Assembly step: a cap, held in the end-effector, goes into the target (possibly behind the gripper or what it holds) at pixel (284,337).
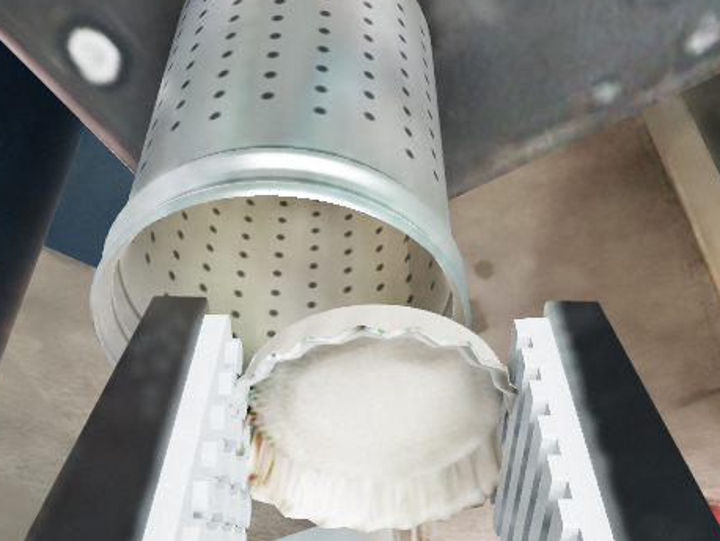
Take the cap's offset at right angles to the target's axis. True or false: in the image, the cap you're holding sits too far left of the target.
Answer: False
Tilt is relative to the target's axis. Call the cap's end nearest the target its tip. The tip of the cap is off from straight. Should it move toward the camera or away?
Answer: toward
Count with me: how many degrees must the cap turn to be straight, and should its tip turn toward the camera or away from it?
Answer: 4 degrees, toward the camera.
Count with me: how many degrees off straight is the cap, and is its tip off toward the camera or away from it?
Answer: 4 degrees, away from the camera.
